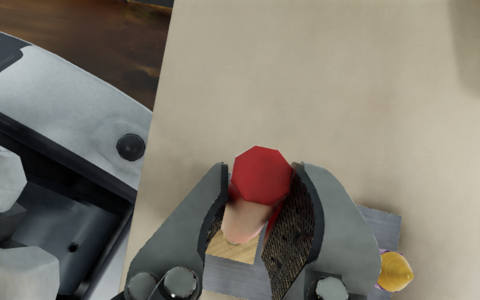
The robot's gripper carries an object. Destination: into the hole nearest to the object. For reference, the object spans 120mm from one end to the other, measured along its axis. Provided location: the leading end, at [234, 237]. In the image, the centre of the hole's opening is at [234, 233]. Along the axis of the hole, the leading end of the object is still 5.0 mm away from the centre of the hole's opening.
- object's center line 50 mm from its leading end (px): [241, 220]
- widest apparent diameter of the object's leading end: 15 px
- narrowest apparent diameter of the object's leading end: 14 px
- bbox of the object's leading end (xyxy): [226, 229, 241, 244]
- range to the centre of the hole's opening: 23.4 cm
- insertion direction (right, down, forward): [-0.11, 0.19, 0.98]
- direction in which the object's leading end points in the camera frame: [-0.08, 0.37, 0.93]
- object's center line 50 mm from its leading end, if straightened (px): [244, 240]
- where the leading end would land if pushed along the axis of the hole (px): [233, 236]
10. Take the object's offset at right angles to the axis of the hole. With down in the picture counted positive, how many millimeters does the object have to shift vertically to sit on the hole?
-1.9 mm
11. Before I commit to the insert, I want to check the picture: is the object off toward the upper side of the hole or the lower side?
It's off toward the lower side in the picture.
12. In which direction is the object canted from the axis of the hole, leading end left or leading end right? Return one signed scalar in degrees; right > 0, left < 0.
1
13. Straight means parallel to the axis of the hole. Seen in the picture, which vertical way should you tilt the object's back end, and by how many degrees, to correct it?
Down, 10°
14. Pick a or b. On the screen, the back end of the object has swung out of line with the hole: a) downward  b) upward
b
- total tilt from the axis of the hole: 11°
